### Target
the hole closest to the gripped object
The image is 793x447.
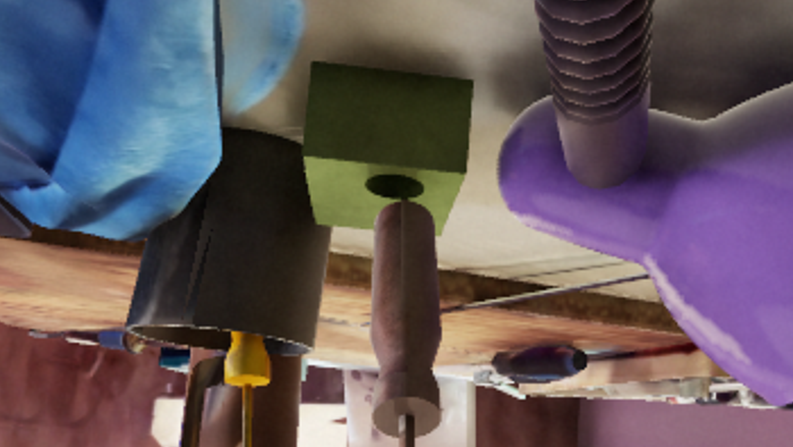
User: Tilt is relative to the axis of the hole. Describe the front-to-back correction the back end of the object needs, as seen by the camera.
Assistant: Leaning away from the camera
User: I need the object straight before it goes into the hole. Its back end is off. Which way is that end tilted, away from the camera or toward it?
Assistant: Toward the camera.
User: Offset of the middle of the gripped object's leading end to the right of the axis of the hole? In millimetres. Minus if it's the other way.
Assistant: 4.4
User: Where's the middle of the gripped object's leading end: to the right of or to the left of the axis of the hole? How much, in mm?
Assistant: 4.4 mm right
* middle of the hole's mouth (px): (394, 187)
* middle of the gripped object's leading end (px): (404, 219)
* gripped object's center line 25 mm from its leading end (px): (405, 265)
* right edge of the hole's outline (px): (424, 190)
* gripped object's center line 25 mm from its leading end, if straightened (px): (398, 288)
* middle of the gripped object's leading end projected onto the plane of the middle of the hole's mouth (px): (407, 185)
